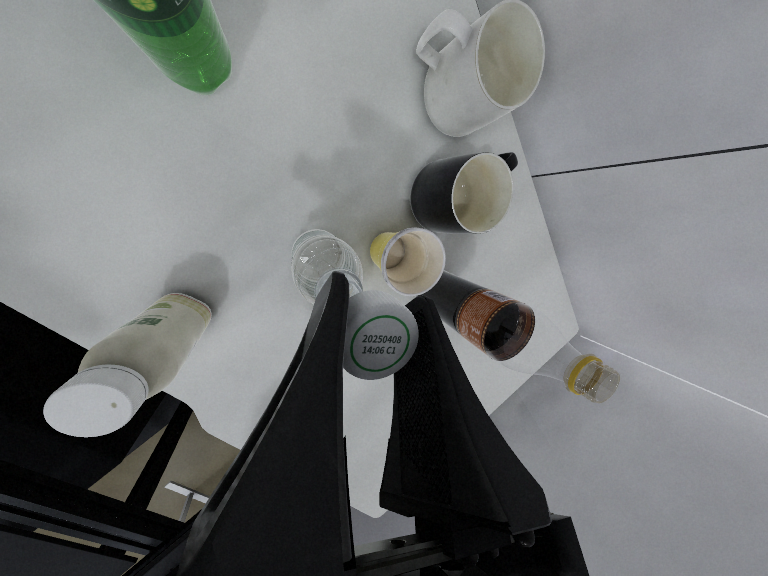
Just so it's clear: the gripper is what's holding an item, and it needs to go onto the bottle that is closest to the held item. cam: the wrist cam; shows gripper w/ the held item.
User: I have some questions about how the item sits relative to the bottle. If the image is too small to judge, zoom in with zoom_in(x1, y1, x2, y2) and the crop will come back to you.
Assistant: zoom_in(260, 210, 460, 410)
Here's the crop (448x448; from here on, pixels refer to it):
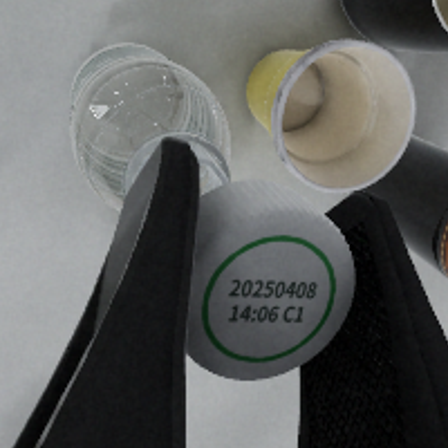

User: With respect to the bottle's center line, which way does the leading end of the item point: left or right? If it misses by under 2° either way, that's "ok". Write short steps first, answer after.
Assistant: Leading end at [245, 261]
10 mm back along its center line: [262, 288]
If it were straight, that would be at [262, 287]
The difference has a component of 0.0 px right
At about 5.92 px/mm, that's 0.0 / 5.92 = 0.0 mm
Its back end leans asin(0.0 / 10) = 0° that way
=> ok

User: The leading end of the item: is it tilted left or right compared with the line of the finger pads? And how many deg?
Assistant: 0°

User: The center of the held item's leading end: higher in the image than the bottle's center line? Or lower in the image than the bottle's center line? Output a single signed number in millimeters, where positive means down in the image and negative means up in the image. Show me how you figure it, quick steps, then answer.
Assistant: Leading end at [245, 261], bottle at [188, 200]
Gap along the axis ≈ 57.8 mm
Pushed straight on, it lands at [183, 169]
Its miss has a component of 31.5 px up in the image
Scale that way ≈ 3.43 px/mm
Offset = 31.5 / 3.43 = 9.2 mm
=> -9.2

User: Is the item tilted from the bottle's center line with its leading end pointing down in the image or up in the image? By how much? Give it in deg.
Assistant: 0°

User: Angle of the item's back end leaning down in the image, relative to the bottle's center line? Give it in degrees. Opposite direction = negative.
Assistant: 0
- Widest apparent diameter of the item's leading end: 176 px
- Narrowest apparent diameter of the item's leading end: 149 px
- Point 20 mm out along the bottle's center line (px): [204, 227]
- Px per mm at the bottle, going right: 3.6
